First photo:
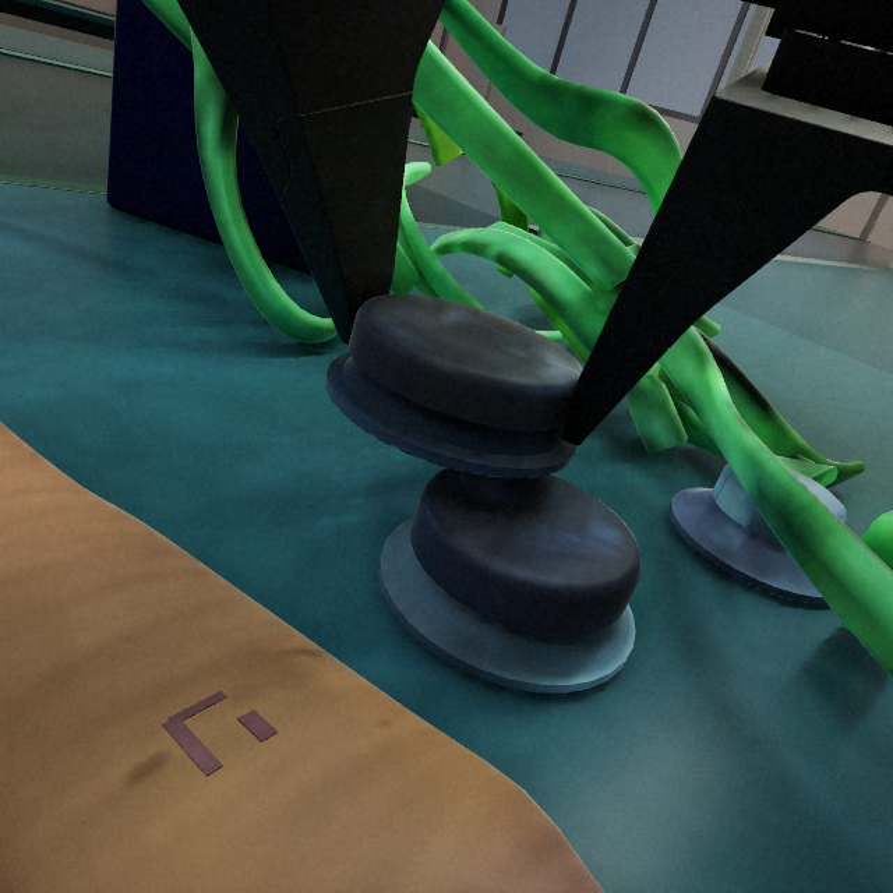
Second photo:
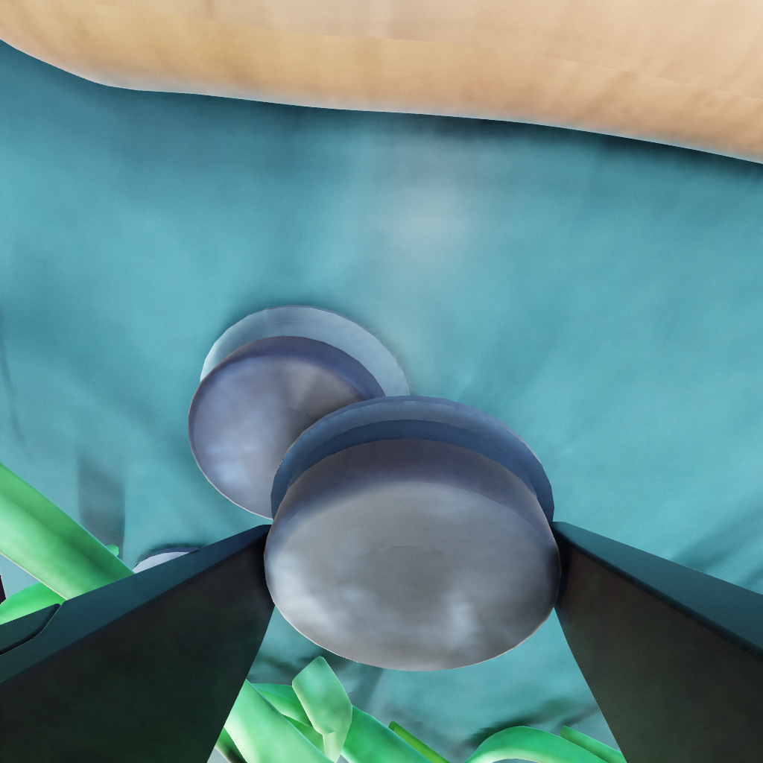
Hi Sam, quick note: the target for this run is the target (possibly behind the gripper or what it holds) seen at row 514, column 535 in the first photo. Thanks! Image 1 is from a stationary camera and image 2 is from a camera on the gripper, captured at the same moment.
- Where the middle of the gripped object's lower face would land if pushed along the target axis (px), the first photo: (440, 447)
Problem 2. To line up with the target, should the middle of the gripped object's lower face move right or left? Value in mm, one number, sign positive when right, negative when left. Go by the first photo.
23.6
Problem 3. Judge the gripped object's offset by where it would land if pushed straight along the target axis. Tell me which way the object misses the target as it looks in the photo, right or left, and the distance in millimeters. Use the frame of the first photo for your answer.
Left, 23.6 millimeters
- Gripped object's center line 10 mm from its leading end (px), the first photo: (464, 371)
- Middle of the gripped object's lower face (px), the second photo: (408, 511)
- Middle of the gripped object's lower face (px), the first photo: (450, 412)
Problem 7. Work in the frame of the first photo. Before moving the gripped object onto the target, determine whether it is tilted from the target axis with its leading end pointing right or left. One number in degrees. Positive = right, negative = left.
-1.4
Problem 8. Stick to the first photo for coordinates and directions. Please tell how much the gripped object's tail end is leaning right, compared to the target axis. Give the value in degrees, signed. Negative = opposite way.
1.4
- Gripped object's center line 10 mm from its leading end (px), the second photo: (408, 552)
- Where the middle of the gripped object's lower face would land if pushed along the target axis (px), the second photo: (408, 482)
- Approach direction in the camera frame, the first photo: [-0.26, 0.86, 0.43]
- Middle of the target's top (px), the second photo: (286, 452)
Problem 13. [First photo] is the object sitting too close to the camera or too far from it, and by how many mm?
too far from the camera, 15.5 mm
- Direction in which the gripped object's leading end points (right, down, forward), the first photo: [-0.29, 0.87, 0.41]
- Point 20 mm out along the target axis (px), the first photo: (568, 427)
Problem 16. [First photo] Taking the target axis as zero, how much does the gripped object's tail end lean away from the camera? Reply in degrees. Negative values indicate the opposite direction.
1.4
